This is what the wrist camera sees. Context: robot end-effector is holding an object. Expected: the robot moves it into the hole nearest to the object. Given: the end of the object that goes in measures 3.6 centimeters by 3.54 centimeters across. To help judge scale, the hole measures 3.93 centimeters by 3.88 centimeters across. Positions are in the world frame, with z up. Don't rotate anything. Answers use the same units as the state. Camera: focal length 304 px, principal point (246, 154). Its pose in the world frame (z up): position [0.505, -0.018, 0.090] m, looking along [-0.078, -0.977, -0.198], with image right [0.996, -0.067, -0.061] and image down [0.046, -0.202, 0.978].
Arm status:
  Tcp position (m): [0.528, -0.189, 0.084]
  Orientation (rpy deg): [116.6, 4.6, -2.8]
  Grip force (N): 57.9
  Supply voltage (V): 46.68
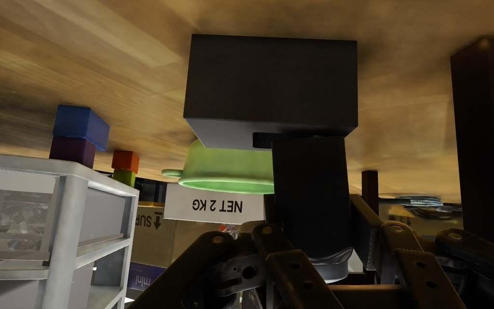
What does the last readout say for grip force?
57.9 N

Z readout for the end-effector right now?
0.084
